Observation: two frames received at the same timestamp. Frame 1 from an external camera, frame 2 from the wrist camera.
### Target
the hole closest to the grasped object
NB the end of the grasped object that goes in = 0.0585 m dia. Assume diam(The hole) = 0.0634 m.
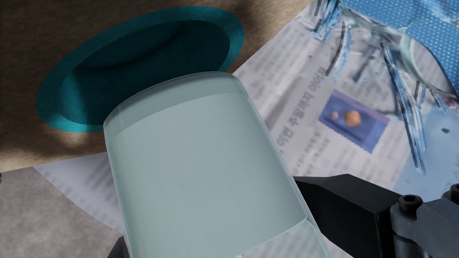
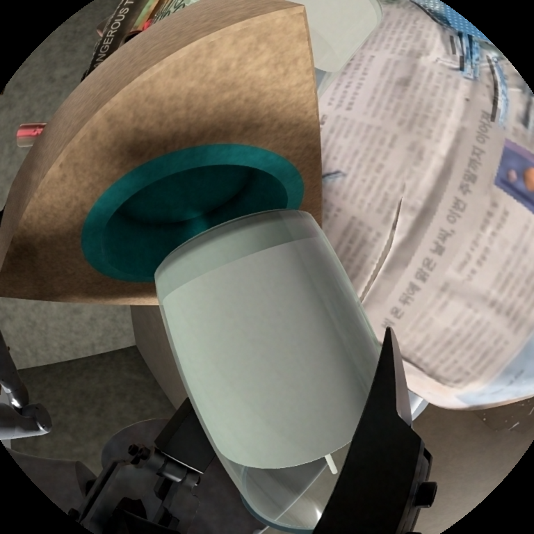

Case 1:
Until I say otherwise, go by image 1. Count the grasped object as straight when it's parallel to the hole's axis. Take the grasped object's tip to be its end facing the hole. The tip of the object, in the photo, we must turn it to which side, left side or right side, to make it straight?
left
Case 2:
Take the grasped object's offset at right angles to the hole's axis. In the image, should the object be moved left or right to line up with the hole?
Left
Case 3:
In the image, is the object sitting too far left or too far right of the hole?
Right
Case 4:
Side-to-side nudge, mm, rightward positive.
-3.9 mm
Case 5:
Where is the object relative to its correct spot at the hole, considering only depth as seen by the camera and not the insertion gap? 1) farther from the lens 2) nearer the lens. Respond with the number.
1
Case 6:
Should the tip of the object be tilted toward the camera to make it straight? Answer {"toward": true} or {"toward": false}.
{"toward": false}
